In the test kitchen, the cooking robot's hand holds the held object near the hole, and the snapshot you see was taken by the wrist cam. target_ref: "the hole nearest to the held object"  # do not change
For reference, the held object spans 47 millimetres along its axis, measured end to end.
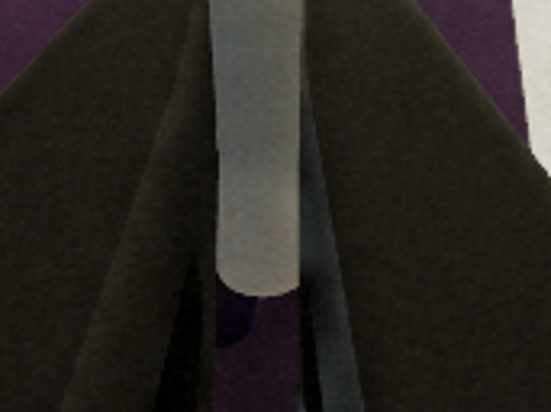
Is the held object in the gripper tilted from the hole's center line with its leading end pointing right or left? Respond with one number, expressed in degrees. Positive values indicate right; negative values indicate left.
8
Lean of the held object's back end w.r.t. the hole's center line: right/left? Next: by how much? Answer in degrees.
left, 8 degrees
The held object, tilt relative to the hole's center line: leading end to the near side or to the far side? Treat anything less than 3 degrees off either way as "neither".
near side
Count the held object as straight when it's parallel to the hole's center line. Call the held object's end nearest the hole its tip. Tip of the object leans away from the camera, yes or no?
No
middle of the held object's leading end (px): [262, 293]
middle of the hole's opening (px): [193, 311]
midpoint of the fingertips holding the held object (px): [257, 32]
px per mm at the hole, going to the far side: 12.6
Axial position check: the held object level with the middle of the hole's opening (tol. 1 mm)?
no
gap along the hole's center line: 0.0038 m
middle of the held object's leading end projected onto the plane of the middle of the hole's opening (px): [256, 318]
